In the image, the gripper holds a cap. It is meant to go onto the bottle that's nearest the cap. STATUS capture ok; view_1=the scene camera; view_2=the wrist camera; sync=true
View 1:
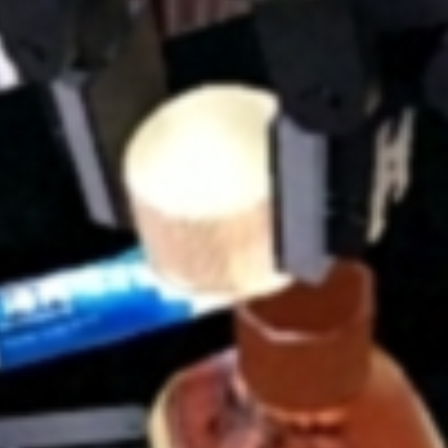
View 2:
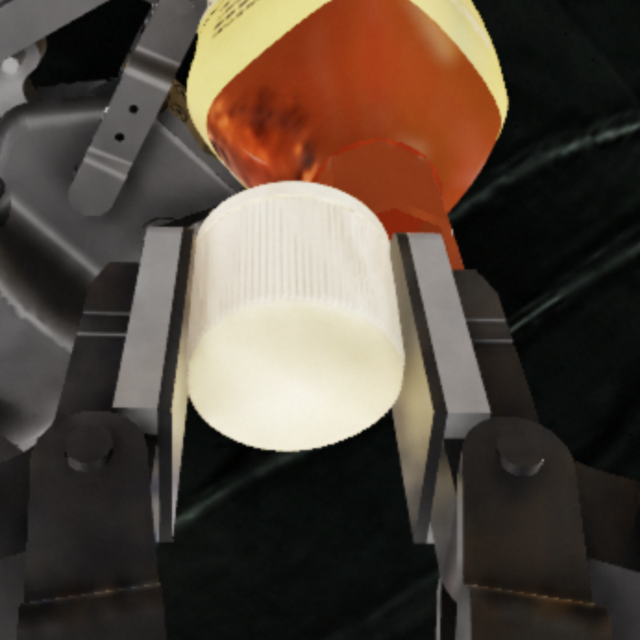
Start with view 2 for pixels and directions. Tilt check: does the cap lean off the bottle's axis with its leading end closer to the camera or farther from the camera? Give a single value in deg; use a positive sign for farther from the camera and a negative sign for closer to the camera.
-8
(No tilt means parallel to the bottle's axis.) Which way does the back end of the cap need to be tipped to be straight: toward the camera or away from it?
The back end needs to be tipped toward the camera.
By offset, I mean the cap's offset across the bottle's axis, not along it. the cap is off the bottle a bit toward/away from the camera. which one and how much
toward, 7 mm
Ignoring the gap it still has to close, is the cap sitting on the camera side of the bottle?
Yes
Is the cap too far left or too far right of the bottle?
left
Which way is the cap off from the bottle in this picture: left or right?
left
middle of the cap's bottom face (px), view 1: (228, 237)
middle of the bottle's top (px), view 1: (302, 290)
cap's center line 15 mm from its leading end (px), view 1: (219, 187)
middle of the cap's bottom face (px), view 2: (293, 256)
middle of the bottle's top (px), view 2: (388, 267)
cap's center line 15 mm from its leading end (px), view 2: (295, 327)
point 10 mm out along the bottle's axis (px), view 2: (396, 304)
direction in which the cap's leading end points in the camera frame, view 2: [-0.03, -0.51, 0.86]
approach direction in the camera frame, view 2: [-0.04, -0.38, 0.92]
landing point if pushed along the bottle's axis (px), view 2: (292, 243)
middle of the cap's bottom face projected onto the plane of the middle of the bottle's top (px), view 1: (229, 251)
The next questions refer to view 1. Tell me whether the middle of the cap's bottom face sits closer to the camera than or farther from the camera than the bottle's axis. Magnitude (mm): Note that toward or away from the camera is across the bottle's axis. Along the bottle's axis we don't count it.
10 mm farther
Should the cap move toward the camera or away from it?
toward
